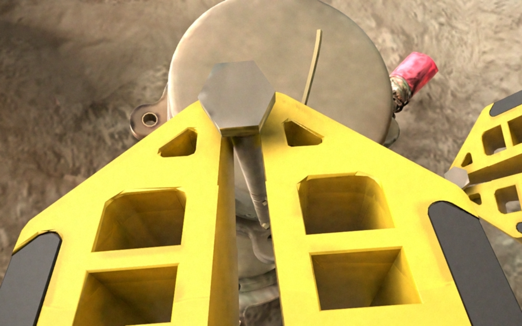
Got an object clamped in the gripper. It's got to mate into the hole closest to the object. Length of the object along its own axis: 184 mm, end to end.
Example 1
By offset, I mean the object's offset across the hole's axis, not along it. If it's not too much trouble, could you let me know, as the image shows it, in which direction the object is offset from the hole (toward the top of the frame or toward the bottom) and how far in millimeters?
Toward the top of the frame, 2.1 mm
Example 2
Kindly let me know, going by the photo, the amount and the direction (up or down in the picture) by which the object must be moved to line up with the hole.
Down, 2.1 mm
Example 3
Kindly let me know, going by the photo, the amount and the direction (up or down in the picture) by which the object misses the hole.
Up, 2.1 mm
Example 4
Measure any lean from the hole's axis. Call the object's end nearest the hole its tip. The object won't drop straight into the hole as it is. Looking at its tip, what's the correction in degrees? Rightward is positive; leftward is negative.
-9.8°
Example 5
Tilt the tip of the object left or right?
Left
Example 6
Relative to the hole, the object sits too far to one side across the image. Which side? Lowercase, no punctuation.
left
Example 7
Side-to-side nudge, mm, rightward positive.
6.7 mm
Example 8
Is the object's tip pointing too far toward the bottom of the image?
No
